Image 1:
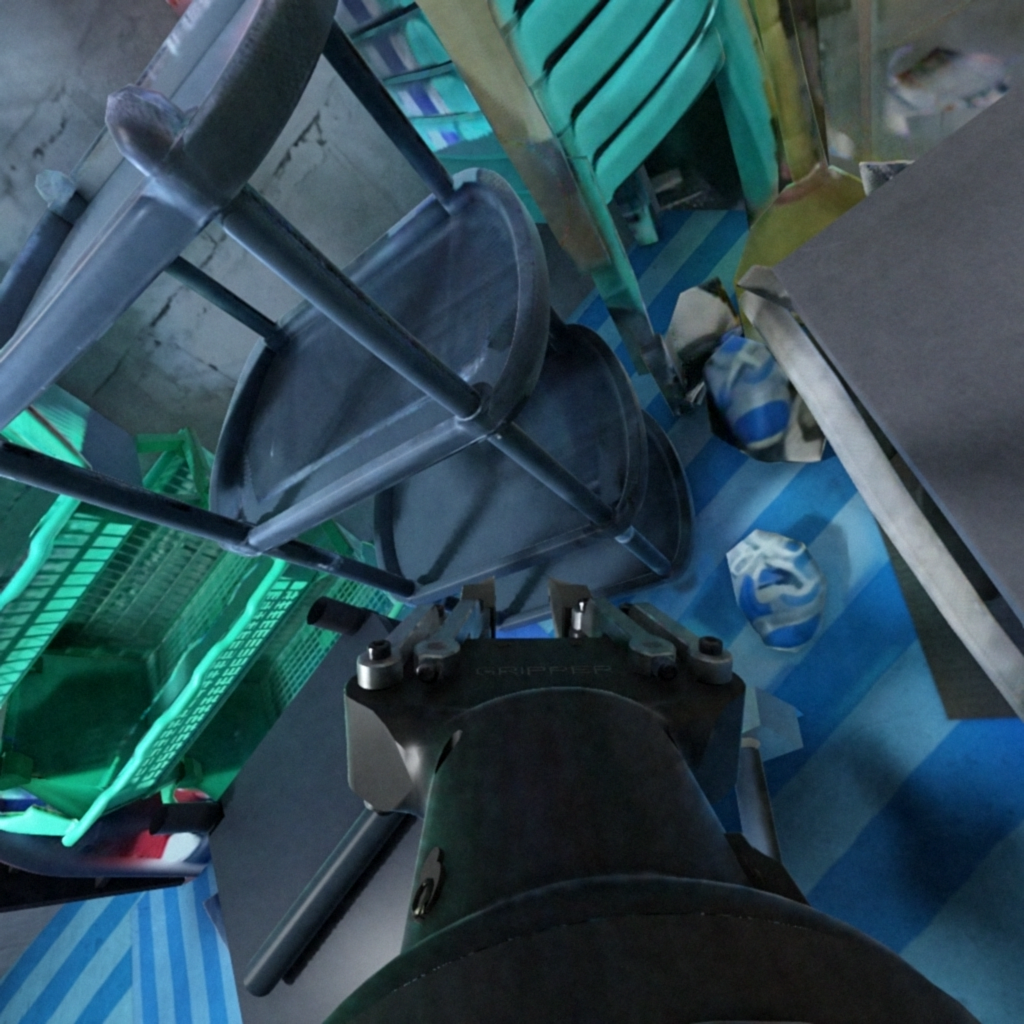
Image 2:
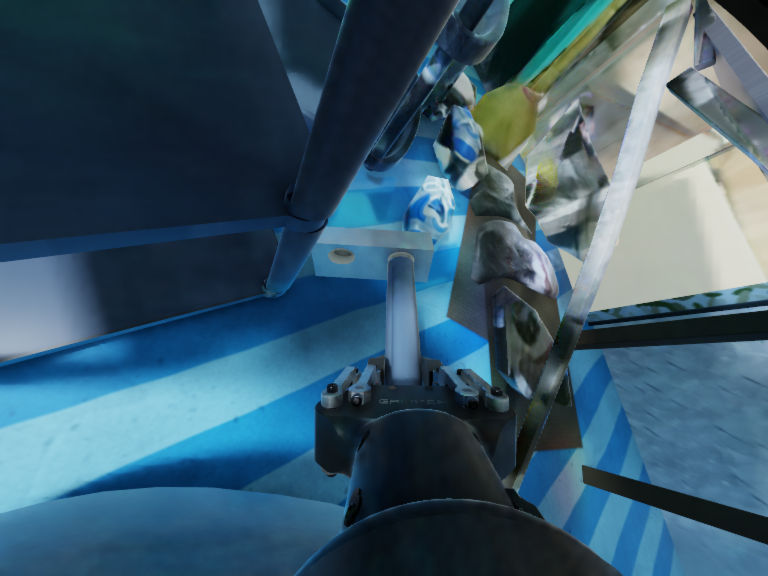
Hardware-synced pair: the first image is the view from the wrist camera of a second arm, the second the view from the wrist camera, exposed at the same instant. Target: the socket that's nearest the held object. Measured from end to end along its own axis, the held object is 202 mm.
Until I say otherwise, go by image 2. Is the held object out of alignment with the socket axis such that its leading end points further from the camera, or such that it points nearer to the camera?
Nearer
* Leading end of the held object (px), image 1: (744, 752)
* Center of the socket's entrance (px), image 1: (744, 745)
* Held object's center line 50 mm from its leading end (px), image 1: (754, 806)
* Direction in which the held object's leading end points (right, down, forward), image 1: [0.15, -0.66, 0.74]
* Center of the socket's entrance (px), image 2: (400, 260)
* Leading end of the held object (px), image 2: (400, 263)
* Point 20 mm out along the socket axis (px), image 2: (401, 269)
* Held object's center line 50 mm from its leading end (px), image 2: (401, 292)
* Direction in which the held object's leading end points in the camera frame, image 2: [0.03, -0.72, 0.70]
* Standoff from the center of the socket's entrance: 8.2 mm
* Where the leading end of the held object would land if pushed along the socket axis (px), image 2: (400, 259)
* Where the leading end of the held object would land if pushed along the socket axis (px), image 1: (743, 745)
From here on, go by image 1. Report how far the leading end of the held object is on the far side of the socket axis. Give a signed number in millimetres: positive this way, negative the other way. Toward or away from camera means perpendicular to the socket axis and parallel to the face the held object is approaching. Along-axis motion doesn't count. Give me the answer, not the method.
+0.2
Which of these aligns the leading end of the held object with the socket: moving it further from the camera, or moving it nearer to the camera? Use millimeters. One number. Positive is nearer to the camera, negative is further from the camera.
+0.2
